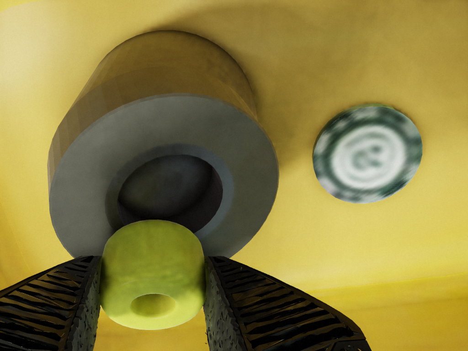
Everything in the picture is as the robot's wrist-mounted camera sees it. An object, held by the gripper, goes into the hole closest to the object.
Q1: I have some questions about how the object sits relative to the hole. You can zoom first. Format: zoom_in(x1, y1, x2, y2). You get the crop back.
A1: zoom_in(20, 121, 250, 351)
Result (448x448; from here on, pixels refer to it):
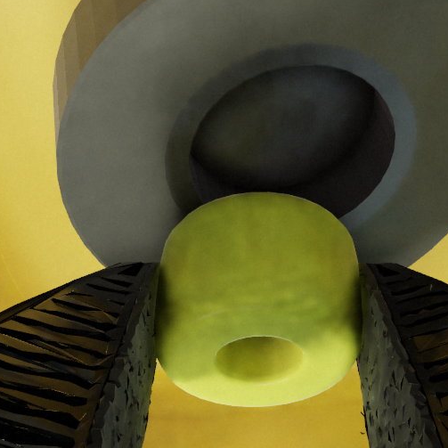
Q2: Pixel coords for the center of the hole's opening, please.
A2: [294, 153]
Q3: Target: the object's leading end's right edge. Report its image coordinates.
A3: [351, 232]
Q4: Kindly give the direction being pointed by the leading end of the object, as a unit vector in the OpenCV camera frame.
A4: [-0.10, -0.71, 0.69]
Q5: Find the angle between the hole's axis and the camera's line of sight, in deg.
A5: 38°
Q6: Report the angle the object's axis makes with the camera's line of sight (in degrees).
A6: 53°
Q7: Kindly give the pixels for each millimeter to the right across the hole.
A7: 7.0
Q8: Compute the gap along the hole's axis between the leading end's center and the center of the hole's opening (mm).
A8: 6 mm
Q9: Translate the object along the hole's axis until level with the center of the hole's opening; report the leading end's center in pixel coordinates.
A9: [253, 221]
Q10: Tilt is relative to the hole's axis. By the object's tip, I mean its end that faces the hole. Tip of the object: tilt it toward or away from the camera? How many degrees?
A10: Away, 9°
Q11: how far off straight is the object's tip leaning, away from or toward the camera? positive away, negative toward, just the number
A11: -9°
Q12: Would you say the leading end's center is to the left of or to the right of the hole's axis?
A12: Left
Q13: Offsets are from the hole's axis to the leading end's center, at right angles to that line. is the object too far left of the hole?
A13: yes
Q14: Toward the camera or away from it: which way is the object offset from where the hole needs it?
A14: Away
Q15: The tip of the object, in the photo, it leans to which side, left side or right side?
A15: right
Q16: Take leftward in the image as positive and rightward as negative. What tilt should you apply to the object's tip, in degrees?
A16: 13°
